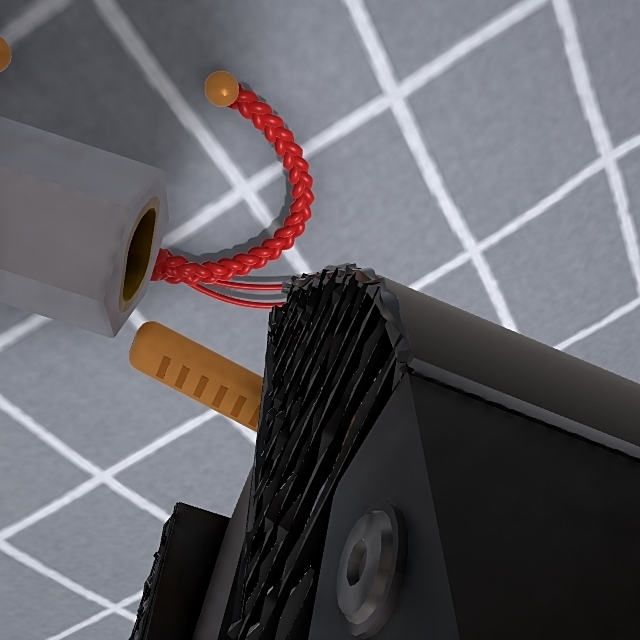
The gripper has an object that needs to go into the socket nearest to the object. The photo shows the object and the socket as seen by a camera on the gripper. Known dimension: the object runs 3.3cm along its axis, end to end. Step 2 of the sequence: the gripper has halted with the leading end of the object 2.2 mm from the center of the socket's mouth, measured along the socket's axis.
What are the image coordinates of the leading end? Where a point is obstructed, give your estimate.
(134, 339)
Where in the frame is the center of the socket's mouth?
(139, 255)
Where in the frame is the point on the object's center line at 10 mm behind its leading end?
(205, 376)
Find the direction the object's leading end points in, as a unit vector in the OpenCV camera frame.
[-0.88, -0.47, -0.04]
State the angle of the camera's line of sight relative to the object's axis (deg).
80
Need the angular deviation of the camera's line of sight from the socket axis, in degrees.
76
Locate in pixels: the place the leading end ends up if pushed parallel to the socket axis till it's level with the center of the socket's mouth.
(117, 334)
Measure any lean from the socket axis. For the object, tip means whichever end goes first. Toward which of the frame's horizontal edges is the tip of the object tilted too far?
Toward the top edge
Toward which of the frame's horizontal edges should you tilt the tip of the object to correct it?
Toward the bottom edge
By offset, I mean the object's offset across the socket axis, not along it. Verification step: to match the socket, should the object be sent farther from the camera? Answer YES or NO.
NO
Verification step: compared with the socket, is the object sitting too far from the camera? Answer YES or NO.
YES
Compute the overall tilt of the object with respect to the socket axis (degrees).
10
